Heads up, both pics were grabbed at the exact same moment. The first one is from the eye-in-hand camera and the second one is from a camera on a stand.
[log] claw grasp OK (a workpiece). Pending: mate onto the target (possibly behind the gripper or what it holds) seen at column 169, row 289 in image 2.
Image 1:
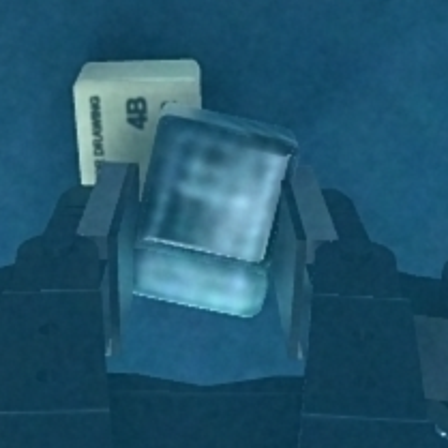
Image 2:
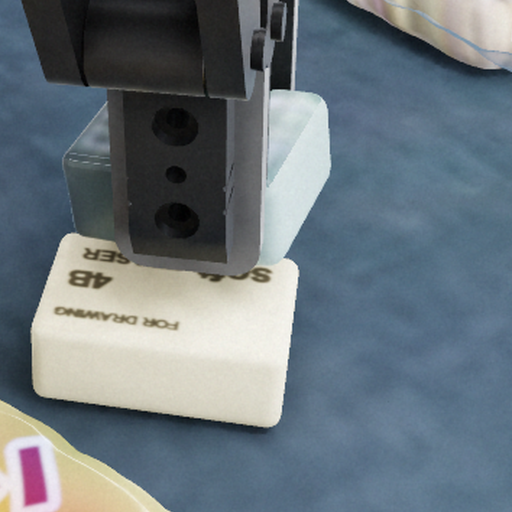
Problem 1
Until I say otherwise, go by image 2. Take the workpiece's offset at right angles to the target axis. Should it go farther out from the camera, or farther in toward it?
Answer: Farther in toward the camera, 14 mm.
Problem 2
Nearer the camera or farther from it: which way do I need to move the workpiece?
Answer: Nearer the camera.
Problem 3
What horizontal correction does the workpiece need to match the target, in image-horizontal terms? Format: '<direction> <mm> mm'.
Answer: left 5 mm
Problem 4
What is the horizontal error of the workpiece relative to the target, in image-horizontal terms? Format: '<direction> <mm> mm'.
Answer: right 5 mm
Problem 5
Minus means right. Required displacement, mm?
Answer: 5 mm
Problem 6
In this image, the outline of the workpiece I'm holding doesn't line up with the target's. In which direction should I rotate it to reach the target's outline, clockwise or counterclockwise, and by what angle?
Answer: Counterclockwise, 14°.
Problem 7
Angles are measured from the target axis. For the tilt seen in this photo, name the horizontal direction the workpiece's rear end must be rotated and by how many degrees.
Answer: Right, 9°
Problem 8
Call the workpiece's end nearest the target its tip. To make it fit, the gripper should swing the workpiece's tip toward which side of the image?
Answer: Left
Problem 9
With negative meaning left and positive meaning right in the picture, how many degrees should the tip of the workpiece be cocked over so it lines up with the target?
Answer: -9°
